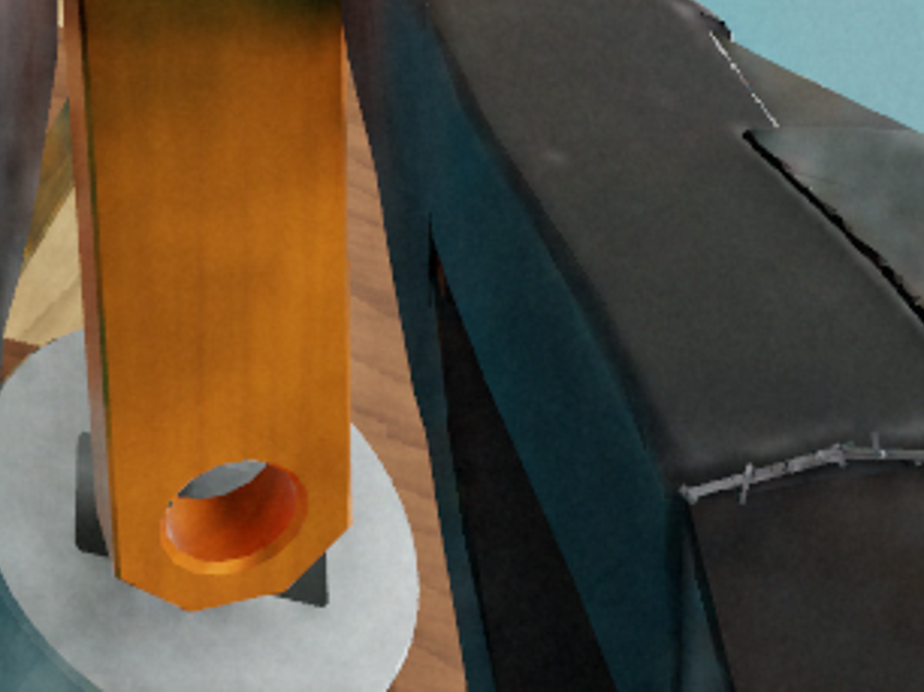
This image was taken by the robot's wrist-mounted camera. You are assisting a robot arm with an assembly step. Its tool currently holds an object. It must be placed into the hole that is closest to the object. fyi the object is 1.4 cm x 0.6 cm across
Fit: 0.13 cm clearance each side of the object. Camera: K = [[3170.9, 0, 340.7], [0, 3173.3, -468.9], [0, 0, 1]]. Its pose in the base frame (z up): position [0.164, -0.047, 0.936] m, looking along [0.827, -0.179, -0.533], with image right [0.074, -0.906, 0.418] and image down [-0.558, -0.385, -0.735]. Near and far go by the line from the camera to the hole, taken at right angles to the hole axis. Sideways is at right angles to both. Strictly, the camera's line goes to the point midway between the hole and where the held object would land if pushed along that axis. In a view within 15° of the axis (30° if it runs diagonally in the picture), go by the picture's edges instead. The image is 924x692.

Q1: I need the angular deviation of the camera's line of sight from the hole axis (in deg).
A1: 42
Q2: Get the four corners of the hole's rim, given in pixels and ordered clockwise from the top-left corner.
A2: [77, 430], [323, 490], [328, 609], [74, 549]
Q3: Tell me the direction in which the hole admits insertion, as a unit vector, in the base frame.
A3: [0.00, 0.00, -1.00]
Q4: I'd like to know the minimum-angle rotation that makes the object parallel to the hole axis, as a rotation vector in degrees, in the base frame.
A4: [26, -5, 0]
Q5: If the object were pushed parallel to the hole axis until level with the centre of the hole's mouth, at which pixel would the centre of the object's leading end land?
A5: [201, 601]
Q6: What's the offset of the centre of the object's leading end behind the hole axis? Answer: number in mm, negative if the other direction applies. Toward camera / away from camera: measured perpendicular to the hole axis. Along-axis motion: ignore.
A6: -5
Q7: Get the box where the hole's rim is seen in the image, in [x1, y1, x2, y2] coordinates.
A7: [74, 430, 328, 609]
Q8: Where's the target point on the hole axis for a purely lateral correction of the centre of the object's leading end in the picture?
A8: [226, 484]
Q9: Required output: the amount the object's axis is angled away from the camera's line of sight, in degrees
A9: 43
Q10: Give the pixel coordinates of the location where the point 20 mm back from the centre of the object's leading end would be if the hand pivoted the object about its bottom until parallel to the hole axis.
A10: [369, 364]
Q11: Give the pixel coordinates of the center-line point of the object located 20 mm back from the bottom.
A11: [215, 310]
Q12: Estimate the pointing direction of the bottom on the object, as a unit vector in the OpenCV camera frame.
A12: [0.01, 0.87, 0.49]
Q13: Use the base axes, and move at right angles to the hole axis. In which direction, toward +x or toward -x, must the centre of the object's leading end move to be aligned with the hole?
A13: +x
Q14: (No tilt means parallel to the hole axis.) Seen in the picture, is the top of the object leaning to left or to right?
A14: left
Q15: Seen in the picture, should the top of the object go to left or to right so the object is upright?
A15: right
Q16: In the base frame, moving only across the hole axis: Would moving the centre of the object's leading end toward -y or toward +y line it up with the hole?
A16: +y
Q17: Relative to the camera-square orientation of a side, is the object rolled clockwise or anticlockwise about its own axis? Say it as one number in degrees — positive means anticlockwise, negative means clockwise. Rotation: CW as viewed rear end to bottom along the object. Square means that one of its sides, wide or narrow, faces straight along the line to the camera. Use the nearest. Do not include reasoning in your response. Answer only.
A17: 12
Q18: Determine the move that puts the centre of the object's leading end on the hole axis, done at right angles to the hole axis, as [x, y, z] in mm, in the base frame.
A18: [5.8, 0.6, 0.0]
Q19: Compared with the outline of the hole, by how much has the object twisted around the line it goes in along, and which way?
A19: Anticlockwise, 11°.
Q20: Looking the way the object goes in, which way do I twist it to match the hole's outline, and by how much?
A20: Clockwise, 11°
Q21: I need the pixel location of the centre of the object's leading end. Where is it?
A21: [225, 567]
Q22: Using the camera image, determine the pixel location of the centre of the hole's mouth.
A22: [202, 519]
